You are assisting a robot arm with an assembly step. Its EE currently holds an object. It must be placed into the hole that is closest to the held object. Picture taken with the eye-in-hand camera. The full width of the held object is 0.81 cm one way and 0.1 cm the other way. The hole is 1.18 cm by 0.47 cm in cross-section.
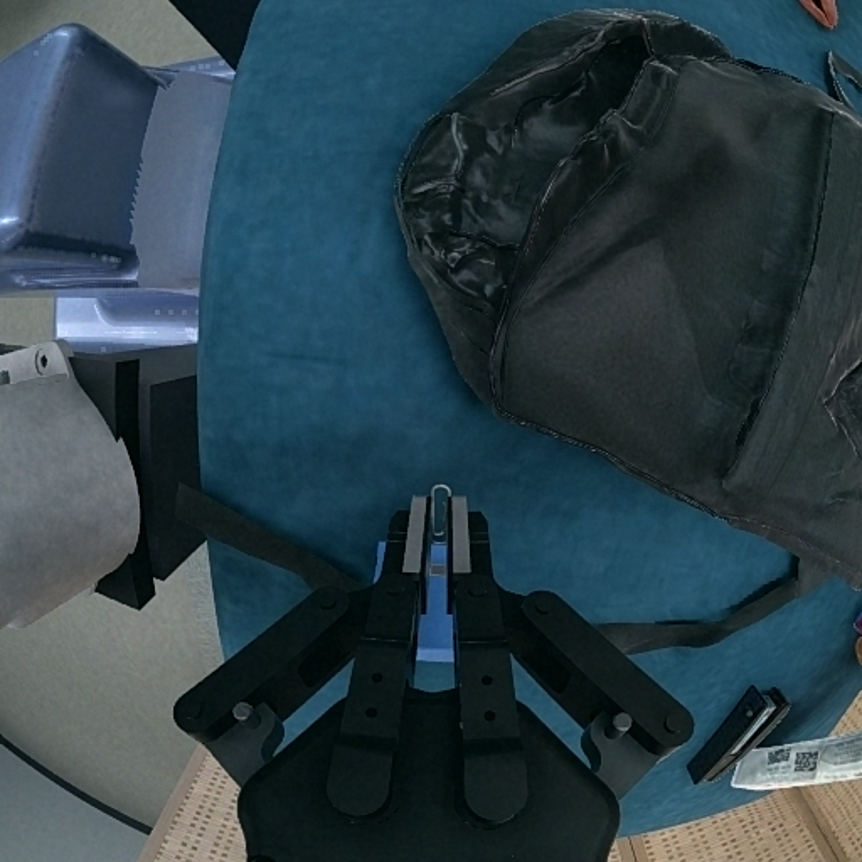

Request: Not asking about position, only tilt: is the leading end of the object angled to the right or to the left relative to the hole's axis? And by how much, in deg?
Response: right, 2.0 degrees
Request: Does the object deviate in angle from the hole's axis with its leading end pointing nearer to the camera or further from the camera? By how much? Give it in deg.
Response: nearer, 14.4 degrees
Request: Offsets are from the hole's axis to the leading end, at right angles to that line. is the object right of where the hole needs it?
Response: no
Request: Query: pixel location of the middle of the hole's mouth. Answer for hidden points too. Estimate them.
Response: (442, 570)
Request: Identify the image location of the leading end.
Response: (439, 544)
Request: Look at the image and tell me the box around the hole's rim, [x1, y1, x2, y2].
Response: [429, 565, 456, 575]
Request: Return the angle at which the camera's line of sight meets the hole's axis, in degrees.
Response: 25.5 degrees
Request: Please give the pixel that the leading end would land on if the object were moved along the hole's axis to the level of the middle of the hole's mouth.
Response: (437, 574)
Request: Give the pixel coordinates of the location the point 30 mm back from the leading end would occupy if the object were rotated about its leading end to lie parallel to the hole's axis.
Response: (441, 501)
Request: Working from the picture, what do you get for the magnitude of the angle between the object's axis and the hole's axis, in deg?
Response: 14.5 degrees
